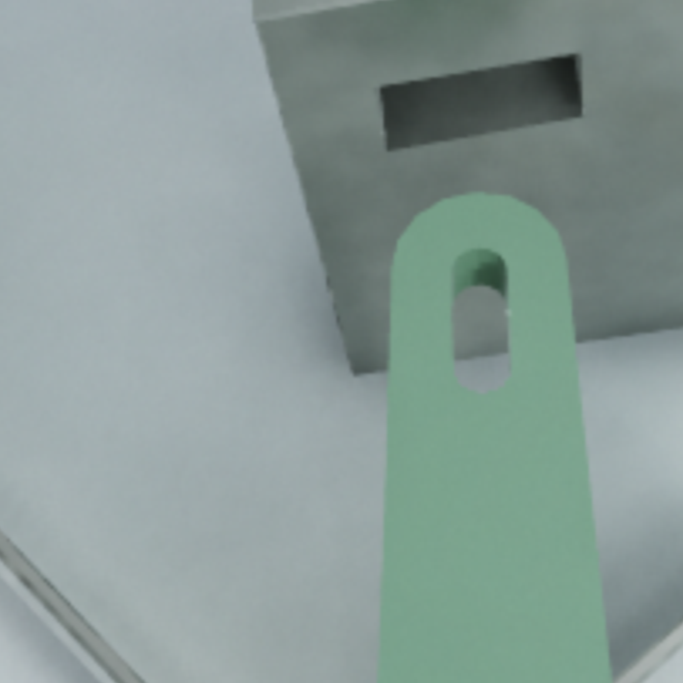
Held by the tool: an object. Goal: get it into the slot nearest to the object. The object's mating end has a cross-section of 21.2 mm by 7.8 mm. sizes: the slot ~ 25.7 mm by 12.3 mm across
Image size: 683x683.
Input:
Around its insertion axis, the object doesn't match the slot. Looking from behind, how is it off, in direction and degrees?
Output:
Clockwise by 4°
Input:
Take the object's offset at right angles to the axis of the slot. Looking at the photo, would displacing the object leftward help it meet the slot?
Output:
No
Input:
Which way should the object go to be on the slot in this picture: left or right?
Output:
right
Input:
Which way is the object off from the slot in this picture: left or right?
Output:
left
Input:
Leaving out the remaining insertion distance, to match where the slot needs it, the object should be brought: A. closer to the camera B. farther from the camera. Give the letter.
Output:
A
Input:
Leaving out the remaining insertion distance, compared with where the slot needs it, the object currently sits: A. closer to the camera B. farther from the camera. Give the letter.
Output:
B
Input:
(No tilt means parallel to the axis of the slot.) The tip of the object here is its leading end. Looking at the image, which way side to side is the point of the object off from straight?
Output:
Right
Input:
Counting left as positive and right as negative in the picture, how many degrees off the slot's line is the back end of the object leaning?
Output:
4°
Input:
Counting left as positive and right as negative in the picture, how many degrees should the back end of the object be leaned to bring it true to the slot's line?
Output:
-4°
